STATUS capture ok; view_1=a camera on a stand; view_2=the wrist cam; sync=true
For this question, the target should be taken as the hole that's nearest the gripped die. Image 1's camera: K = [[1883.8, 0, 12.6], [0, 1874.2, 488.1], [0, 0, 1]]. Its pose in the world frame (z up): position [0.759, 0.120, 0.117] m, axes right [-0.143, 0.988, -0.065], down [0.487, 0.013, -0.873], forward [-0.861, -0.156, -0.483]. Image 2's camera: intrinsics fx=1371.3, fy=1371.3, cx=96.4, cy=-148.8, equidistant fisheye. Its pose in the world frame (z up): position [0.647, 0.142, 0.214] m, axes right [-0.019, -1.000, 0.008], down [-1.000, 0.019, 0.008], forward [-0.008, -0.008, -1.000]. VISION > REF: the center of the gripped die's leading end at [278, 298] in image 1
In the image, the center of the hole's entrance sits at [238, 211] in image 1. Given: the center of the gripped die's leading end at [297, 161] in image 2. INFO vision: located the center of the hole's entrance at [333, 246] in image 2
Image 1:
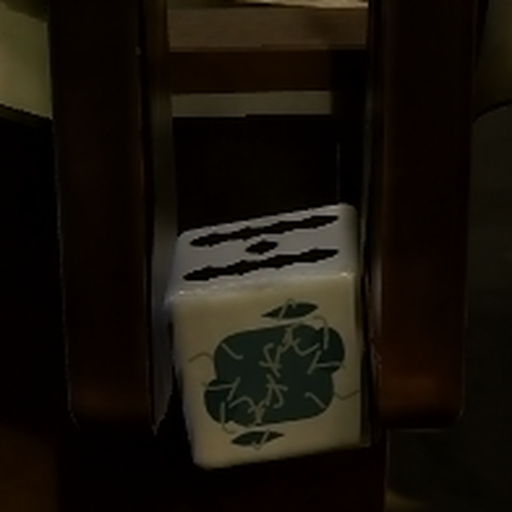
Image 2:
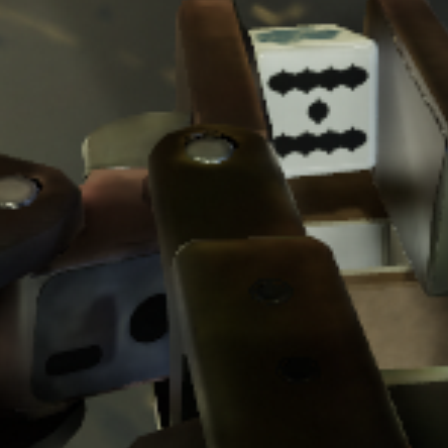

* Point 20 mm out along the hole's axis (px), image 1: [228, 299]
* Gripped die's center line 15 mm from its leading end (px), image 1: [275, 372]
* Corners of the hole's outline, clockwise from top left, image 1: [138, 115], [341, 113], [334, 305], [142, 303]
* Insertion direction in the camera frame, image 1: [0.14, -0.49, 0.86]
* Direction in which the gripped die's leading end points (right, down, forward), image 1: [0.14, -0.48, 0.86]
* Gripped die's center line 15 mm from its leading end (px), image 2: [296, 41]
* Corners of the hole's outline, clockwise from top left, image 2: [252, 229], [389, 222], [421, 265], [269, 273]
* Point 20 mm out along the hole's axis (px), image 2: [334, 86]
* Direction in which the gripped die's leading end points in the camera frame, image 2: [0.03, 1.00, 0.01]
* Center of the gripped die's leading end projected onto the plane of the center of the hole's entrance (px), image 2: [296, 238]
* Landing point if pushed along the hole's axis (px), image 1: [280, 255]
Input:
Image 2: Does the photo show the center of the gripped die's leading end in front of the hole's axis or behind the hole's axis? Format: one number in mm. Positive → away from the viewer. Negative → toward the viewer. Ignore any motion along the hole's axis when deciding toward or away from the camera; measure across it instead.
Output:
4
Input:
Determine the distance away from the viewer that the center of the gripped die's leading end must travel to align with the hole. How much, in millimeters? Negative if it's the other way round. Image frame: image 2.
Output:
-4
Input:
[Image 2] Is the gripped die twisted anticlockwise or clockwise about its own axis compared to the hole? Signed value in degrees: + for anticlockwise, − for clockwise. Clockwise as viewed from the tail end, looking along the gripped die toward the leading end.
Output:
9
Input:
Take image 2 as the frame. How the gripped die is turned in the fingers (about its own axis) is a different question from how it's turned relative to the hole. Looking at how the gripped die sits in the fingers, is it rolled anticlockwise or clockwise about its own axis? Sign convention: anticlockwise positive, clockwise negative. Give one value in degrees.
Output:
8
